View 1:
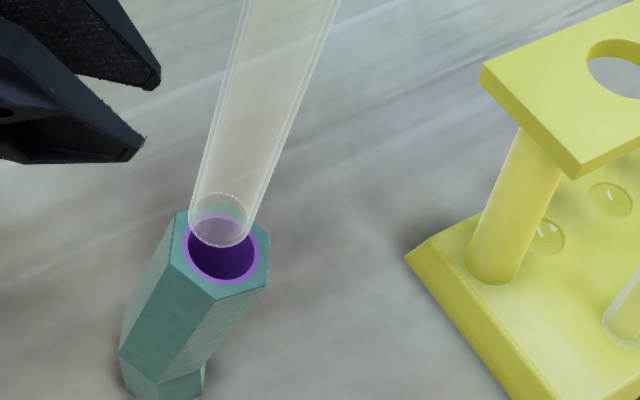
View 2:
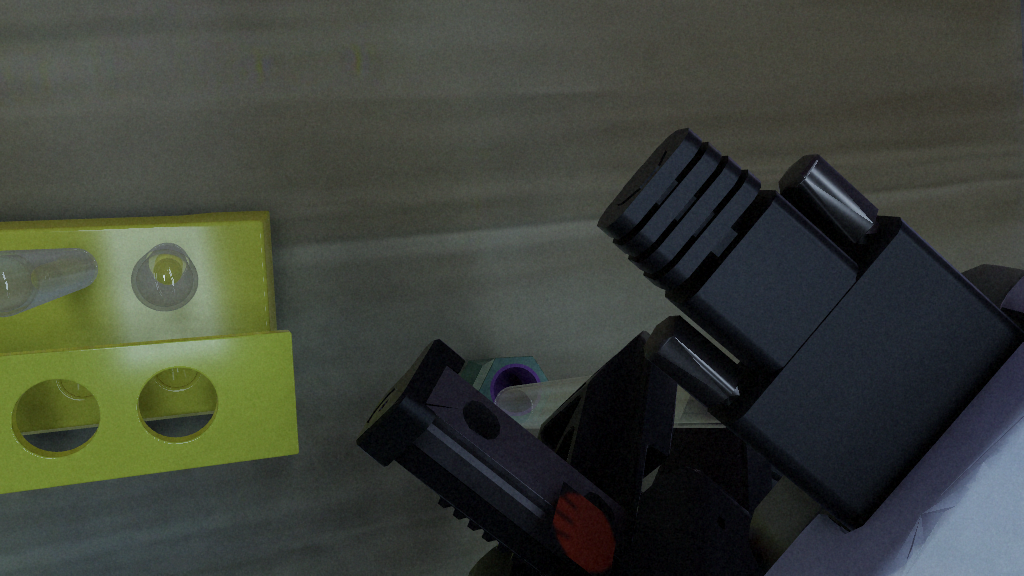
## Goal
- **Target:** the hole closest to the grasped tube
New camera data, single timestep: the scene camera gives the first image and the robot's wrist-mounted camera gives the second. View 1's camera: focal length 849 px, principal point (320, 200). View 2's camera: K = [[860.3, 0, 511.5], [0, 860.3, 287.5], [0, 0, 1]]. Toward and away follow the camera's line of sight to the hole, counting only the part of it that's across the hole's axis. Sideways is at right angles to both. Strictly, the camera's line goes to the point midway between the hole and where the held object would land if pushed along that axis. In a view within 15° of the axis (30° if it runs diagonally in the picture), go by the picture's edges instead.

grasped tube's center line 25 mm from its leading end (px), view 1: (236, 167)

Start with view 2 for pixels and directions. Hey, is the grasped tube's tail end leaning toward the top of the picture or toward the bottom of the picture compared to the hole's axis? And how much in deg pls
up, 1°

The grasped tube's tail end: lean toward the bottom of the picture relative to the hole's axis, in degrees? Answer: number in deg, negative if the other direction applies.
-1
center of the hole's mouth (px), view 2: (516, 389)
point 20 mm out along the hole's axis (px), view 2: (523, 388)
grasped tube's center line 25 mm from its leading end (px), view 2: (535, 405)
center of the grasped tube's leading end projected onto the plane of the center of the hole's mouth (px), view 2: (512, 407)
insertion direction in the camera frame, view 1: [-0.39, 0.51, 0.77]
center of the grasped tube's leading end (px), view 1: (219, 219)
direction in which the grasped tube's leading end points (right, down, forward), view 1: [-0.25, 0.46, 0.85]
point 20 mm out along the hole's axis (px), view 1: (249, 205)
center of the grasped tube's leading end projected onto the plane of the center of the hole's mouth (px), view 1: (216, 224)
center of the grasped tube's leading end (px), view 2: (513, 407)
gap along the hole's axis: 2.5 mm

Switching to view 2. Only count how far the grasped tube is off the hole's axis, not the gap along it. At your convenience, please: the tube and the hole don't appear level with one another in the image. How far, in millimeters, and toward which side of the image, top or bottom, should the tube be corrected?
Toward the top, 6.3 mm

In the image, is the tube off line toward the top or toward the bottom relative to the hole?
Toward the bottom
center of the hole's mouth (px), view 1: (221, 248)
